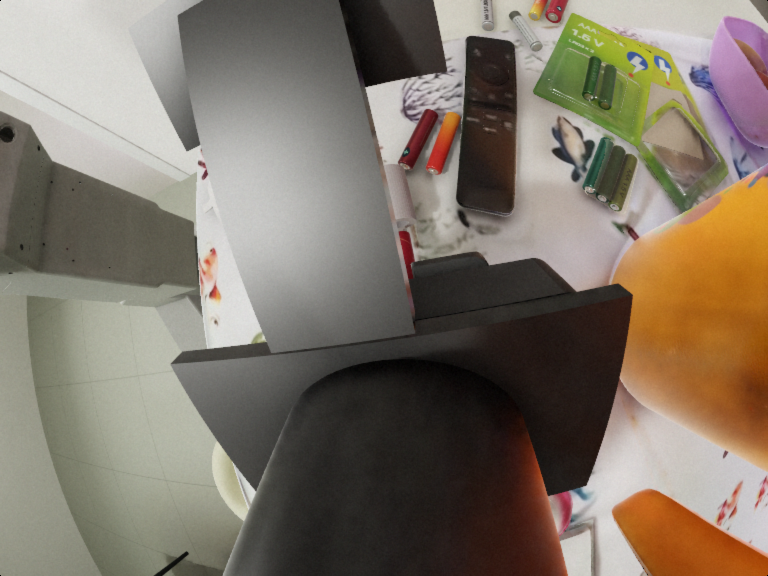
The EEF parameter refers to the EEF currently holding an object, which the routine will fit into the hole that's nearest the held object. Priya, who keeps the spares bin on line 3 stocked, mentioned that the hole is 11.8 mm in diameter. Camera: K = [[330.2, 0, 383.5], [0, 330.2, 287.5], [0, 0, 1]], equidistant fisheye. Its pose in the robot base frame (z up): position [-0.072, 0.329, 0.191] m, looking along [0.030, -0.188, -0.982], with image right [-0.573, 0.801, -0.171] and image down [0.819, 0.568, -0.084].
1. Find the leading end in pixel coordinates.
(400, 232)

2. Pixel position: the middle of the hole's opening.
(398, 224)

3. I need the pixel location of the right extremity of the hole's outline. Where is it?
(409, 222)

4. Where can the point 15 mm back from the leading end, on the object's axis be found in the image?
(404, 258)

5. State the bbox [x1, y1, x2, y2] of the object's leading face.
[390, 228, 409, 236]

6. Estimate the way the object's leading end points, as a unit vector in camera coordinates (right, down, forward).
[-0.15, -0.96, 0.24]

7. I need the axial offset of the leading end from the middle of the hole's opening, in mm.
5 mm

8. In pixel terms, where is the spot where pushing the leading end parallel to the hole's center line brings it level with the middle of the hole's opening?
(398, 224)

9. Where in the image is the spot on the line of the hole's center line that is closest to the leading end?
(400, 232)

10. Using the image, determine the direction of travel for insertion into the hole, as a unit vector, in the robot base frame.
[-0.68, -0.73, 0.00]

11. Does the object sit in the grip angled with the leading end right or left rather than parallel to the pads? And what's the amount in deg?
left, 1°

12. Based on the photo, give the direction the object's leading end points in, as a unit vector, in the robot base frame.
[-0.69, -0.71, -0.13]

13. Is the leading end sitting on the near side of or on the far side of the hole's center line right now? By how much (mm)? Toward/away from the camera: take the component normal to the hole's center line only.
0 mm

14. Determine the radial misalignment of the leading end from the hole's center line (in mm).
0 mm
